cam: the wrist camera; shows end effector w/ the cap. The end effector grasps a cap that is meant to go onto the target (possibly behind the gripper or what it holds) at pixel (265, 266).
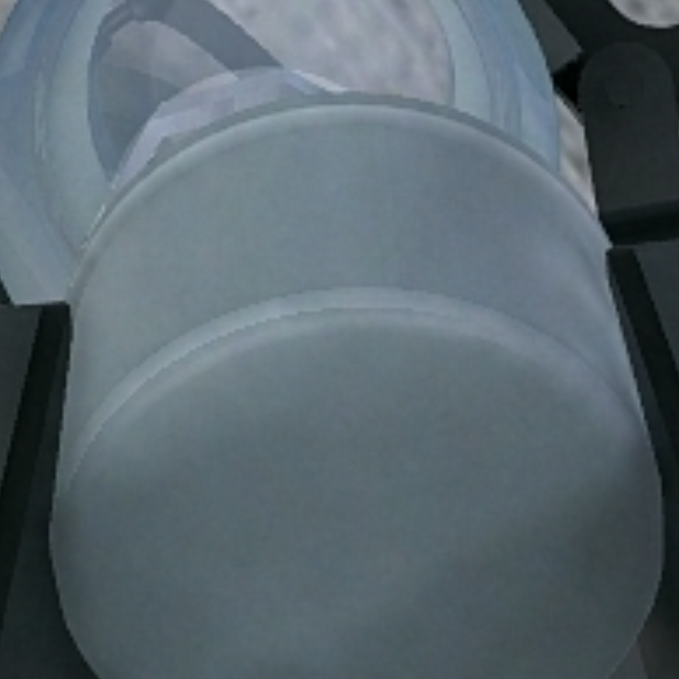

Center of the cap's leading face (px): (345, 350)
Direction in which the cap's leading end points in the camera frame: [-0.03, -0.56, 0.83]
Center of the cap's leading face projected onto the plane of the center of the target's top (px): (333, 266)
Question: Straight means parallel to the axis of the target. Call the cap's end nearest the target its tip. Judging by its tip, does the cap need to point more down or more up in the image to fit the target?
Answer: down
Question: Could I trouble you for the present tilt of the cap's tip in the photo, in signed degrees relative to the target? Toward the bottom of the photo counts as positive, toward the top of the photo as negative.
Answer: -20°
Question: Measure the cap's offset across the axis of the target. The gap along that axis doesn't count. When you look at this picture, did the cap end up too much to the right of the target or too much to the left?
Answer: right
